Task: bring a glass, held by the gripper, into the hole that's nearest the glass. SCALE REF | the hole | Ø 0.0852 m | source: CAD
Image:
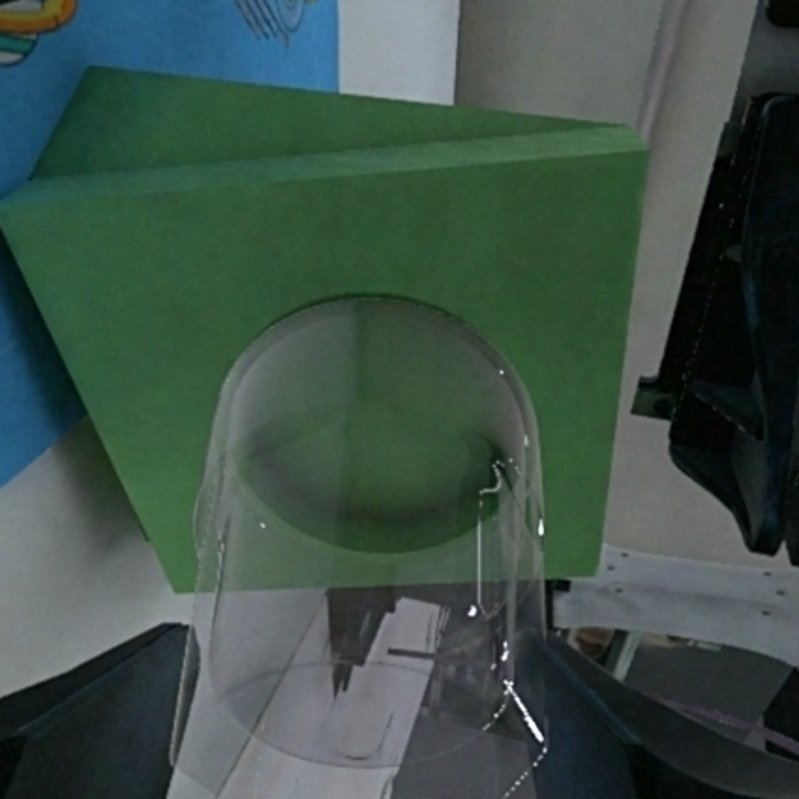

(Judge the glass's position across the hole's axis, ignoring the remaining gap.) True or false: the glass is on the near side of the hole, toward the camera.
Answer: True

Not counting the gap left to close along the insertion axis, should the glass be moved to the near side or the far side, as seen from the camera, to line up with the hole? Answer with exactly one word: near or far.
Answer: far

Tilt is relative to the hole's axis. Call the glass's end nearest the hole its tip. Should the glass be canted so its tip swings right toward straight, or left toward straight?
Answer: Right

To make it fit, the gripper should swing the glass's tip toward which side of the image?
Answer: Right

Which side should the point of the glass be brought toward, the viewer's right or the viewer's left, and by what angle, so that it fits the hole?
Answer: The viewer's right, 2.2°
